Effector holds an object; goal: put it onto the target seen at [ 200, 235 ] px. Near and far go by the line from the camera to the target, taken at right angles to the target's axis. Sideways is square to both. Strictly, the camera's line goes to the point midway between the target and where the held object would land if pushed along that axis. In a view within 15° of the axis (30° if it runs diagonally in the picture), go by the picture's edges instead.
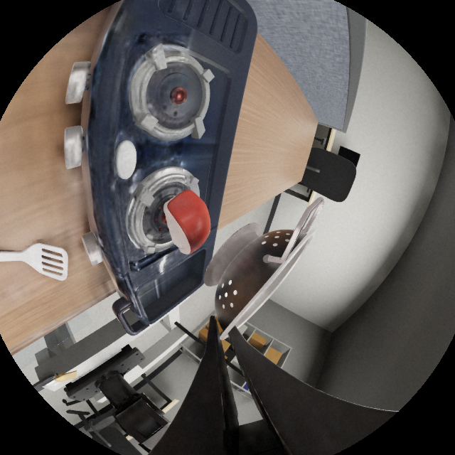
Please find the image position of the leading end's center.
(233, 256)

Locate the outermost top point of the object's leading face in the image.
(259, 225)

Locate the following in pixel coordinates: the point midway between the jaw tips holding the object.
(218, 316)

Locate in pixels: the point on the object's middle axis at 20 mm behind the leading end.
(253, 272)

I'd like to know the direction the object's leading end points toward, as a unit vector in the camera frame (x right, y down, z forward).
[-0.70, -0.55, 0.46]

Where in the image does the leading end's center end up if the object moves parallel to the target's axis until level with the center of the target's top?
(204, 238)

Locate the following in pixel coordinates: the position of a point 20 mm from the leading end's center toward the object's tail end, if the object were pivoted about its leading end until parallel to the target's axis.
(256, 269)

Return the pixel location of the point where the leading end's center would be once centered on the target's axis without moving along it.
(230, 254)

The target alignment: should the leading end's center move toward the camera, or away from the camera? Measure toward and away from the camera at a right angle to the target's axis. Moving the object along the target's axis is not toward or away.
Toward

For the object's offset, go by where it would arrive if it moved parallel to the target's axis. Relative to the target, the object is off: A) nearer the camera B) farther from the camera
B

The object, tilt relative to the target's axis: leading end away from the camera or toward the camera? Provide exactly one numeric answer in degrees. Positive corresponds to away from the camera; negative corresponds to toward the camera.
2

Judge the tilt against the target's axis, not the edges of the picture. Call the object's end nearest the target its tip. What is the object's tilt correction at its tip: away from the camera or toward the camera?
The tip needs 2° toward the camera.

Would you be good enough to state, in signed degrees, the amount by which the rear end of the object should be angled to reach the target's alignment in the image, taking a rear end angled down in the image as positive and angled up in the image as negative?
-9°

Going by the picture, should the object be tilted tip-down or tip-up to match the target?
tip-down
